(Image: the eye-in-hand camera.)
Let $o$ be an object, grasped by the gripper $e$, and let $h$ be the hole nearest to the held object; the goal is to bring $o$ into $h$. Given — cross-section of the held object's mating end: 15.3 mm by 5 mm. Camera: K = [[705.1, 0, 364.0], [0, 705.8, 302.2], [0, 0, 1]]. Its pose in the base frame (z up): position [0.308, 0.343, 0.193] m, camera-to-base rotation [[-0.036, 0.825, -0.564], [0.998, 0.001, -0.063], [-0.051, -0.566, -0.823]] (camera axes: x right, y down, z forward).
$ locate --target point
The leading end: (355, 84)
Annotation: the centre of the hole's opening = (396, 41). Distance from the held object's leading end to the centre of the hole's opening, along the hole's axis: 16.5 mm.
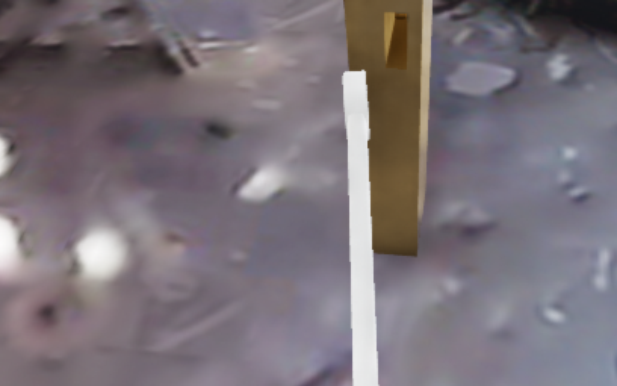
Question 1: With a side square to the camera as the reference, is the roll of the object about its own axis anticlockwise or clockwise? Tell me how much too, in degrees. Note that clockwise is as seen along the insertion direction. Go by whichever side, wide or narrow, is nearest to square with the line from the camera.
Anticlockwise, 2 deg
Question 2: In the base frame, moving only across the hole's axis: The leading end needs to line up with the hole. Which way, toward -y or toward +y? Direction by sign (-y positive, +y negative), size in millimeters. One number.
-8
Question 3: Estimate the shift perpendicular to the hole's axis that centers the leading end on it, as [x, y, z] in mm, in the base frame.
[0.8, 7.6, 0.4]
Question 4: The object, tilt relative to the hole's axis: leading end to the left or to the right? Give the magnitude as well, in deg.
Left, 10 deg
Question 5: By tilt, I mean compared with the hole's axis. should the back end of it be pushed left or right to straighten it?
left
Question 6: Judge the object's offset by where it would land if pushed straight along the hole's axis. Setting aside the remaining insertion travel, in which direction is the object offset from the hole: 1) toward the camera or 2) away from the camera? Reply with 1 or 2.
2
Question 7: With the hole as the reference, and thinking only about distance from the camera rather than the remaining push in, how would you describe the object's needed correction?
Closer to the camera
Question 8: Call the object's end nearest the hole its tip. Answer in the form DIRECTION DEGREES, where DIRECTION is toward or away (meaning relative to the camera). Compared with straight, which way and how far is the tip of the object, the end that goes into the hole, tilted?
away 2
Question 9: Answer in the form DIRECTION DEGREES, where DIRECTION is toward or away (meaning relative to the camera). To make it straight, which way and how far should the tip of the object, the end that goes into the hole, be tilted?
toward 2
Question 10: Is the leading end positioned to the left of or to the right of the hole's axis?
Left
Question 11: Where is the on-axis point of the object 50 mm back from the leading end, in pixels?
(361, 251)
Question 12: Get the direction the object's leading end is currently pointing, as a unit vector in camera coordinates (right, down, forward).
[-0.03, -0.83, 0.56]
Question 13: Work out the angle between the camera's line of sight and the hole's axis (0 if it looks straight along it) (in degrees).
36 deg
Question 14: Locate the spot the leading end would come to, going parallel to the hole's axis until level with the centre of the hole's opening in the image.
(365, 41)
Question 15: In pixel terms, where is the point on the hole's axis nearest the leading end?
(387, 85)
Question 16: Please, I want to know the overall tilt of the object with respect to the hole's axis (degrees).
10 deg
